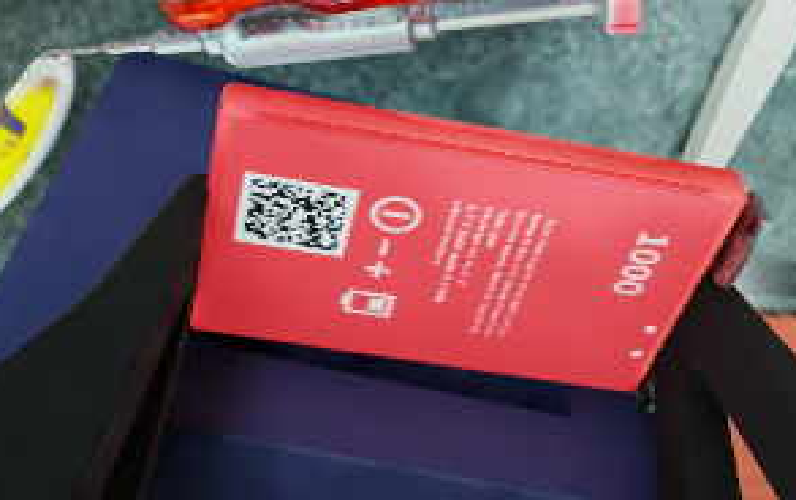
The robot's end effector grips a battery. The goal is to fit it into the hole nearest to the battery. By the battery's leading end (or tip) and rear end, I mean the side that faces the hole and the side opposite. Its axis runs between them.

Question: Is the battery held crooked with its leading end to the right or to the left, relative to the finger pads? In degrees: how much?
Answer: 0°
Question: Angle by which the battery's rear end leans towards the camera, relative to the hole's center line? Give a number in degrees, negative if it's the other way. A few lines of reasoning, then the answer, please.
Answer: If it were straight, the battery would be seen about 46° from end-on
It's seen about 40° from end-on
Its rear end leans 46 - 40 = 6° nearer to the camera, so its leading end points further from the camera
Answer: 6
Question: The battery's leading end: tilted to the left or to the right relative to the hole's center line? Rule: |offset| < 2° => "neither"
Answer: neither
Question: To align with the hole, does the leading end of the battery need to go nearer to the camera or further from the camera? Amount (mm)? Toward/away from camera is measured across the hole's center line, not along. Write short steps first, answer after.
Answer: Leading end at (427, 356), hole at (340, 345)
Gap along the axis ≈ 1.1 mm
Pushed straight in, it lands at (425, 361)
Its miss has a component of 12.9 px further from the camera
Scale that way ≈ 4.89 px/mm
Offset = 12.9 / 4.89 = 2.6 mm
Answer: nearer, 2.6 mm
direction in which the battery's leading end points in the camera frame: [-0.24, 0.76, 0.60]
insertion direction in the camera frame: [-0.28, 0.82, 0.50]
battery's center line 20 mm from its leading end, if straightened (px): (466, 255)
